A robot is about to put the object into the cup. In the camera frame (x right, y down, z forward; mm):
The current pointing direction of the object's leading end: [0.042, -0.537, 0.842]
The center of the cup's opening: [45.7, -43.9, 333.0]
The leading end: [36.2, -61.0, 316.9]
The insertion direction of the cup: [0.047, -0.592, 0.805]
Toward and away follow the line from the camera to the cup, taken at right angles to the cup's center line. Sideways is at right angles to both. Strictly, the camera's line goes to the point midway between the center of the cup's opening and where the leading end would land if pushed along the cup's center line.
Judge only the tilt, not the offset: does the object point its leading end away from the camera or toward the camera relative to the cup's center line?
away

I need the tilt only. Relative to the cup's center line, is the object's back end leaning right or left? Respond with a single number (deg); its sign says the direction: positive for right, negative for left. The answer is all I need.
+1

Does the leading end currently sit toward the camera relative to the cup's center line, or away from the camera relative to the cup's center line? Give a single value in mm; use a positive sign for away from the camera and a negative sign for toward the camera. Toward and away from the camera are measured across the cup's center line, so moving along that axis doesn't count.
-24.6

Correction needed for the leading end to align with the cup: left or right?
right
